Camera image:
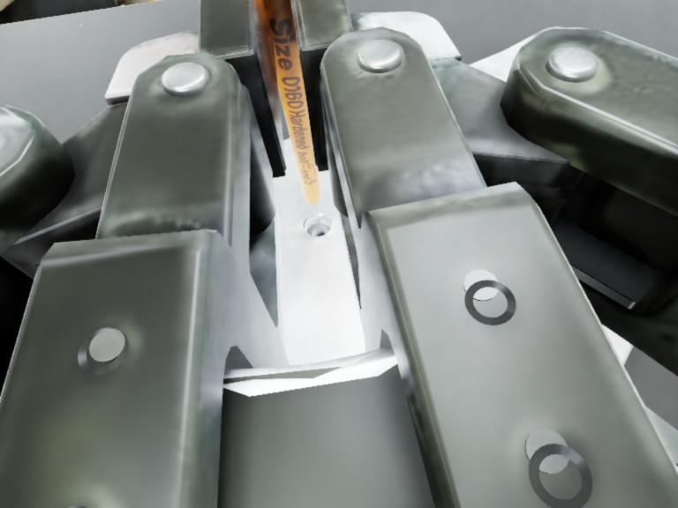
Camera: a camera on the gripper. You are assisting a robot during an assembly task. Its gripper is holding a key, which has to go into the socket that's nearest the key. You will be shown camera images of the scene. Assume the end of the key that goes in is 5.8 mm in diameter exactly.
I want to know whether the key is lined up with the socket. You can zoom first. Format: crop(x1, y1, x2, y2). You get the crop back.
crop(260, 140, 390, 270)
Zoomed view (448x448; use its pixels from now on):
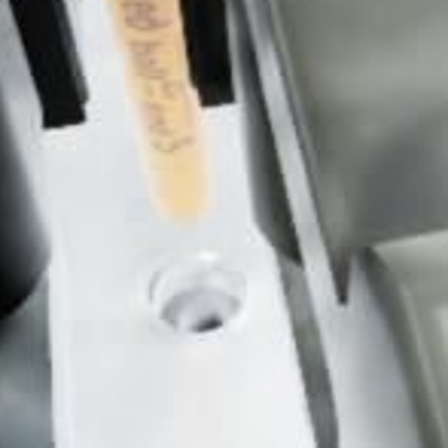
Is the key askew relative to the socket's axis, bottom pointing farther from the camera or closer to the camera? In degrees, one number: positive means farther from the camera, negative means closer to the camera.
21
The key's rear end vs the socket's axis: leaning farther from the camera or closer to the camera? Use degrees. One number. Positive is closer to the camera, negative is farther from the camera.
21
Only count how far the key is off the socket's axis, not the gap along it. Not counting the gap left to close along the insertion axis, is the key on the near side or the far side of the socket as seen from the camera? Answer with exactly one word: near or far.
far
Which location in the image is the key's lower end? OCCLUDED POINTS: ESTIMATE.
[187, 220]
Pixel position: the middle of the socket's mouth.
[197, 292]
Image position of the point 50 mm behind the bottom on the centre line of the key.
[157, 55]
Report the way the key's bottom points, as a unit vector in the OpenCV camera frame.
[0.00, 0.21, 0.98]
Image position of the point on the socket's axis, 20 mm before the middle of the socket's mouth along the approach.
[182, 190]
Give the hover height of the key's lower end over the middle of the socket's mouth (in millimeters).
5.6 mm
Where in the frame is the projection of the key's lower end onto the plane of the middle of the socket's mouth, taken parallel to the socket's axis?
[191, 247]
